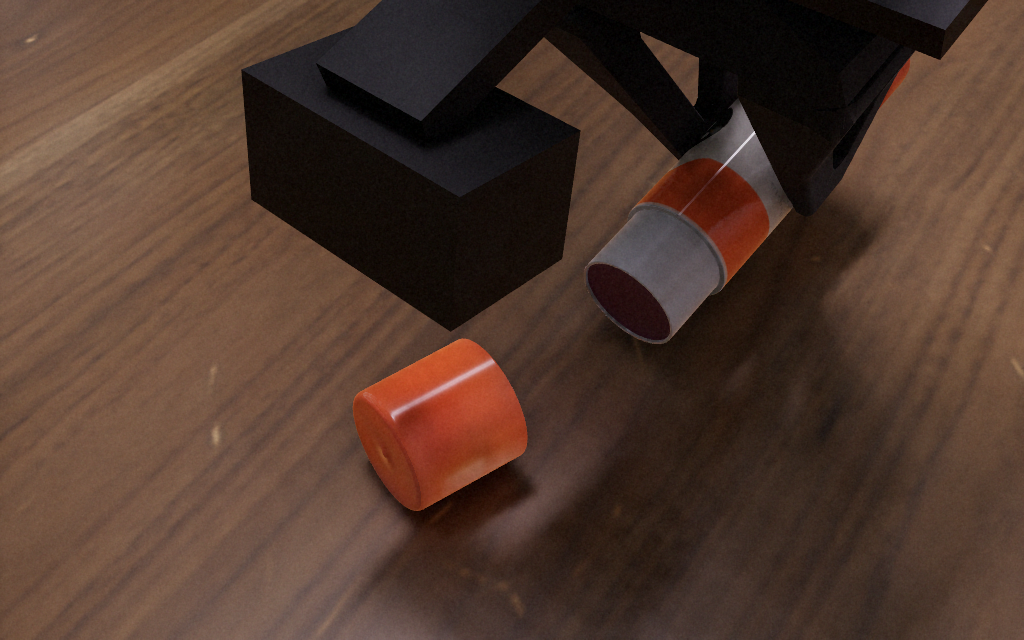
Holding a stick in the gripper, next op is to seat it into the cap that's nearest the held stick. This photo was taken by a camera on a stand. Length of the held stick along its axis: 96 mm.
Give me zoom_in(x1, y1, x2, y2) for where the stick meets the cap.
zoom_in(350, 40, 860, 550)
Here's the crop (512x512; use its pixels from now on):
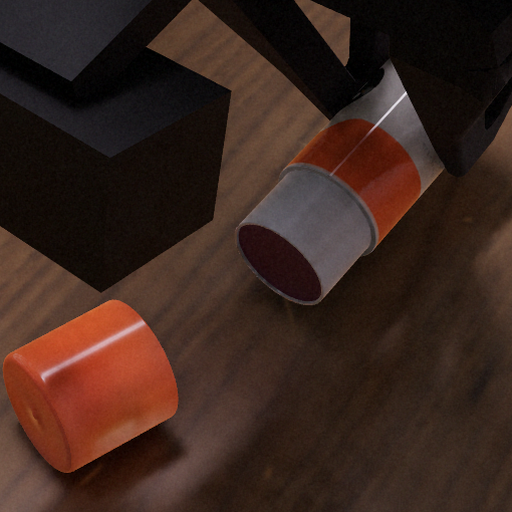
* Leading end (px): [277, 264]
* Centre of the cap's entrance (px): [139, 359]
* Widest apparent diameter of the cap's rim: 122 px
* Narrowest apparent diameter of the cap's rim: 45 px
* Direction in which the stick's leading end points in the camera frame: [-0.65, 0.67, -0.36]
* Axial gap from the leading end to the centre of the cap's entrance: 0.0371 m
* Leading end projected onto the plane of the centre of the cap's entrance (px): [138, 339]
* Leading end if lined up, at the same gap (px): [276, 284]
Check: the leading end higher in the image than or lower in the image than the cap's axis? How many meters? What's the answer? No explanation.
Higher, 0.0037 m
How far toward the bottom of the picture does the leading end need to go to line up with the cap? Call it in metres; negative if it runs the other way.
0.0037
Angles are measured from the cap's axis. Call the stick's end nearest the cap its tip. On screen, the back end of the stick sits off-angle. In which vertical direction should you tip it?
Down
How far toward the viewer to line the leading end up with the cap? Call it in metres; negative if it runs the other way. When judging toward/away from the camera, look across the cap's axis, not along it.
-0.0046
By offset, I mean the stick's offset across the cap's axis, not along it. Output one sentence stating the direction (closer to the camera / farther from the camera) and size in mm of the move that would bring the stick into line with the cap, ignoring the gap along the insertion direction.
Move it 4.6 mm farther from the camera.
